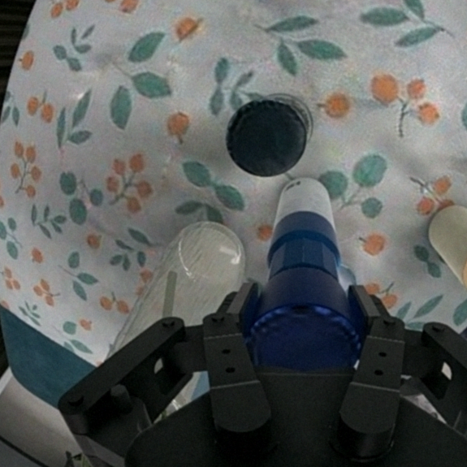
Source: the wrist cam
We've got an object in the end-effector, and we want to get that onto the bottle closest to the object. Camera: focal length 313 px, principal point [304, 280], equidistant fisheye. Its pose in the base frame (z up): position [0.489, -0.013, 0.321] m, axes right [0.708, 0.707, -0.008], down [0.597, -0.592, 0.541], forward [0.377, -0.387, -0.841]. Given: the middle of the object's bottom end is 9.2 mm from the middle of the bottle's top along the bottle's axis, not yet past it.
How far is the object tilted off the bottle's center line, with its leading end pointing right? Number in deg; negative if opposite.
0
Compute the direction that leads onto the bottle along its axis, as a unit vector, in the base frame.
[0.00, 0.00, -1.00]
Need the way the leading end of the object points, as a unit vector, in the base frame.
[0.04, -0.05, -1.00]
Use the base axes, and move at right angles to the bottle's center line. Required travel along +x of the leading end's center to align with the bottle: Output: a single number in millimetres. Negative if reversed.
-0.2
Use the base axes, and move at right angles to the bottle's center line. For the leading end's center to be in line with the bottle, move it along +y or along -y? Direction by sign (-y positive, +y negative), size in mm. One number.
-0.2
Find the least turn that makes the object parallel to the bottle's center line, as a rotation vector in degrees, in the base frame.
[3, 2, 0]
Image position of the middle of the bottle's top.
[303, 296]
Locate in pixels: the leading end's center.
[302, 307]
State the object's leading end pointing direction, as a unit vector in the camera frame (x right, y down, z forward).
[0.00, -0.49, 0.87]
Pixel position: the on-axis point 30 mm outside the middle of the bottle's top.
[302, 334]
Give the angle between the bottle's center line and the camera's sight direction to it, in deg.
36 degrees
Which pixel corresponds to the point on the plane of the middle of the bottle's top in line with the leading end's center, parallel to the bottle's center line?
[303, 296]
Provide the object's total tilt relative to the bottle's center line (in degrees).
3 degrees
